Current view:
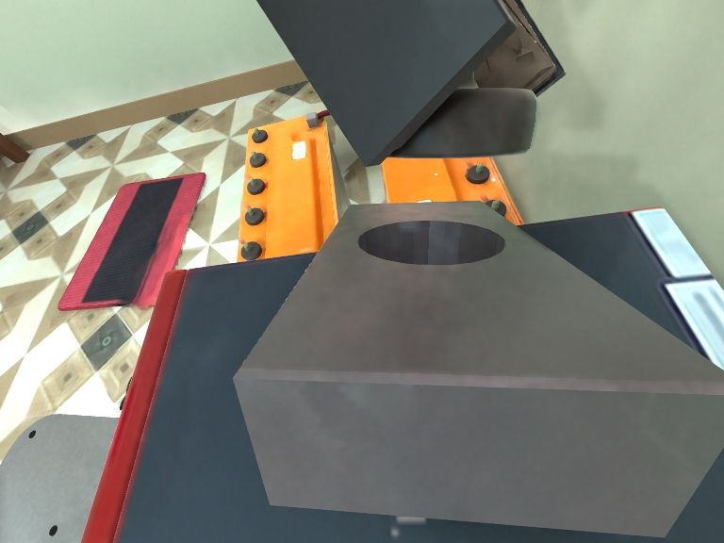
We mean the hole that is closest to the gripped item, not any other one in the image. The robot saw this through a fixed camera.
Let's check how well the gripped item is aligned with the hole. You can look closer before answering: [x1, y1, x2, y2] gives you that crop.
[370, 110, 690, 430]
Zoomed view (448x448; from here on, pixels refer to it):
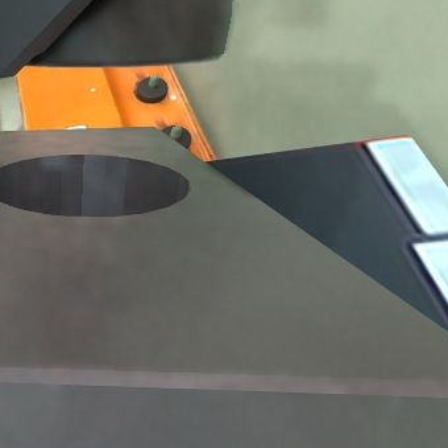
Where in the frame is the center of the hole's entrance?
(81, 179)
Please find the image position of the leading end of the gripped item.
(101, 57)
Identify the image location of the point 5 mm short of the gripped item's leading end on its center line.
(104, 23)
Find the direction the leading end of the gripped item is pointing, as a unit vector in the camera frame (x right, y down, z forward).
[0.03, 0.90, 0.43]
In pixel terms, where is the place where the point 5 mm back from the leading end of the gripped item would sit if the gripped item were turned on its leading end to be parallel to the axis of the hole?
(103, 23)
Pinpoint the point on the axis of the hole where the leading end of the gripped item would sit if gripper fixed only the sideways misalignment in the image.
(86, 58)
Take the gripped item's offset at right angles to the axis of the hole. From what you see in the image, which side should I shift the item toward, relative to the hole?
The left
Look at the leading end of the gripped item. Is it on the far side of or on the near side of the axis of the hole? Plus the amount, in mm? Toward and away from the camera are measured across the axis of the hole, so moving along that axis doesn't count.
near side, 2 mm
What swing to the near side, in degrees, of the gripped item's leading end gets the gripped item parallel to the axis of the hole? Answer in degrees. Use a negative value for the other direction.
1.6
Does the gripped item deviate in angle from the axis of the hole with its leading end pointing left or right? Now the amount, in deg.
left, 1.6 deg
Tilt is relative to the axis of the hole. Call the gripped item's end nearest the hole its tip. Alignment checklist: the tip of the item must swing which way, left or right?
right
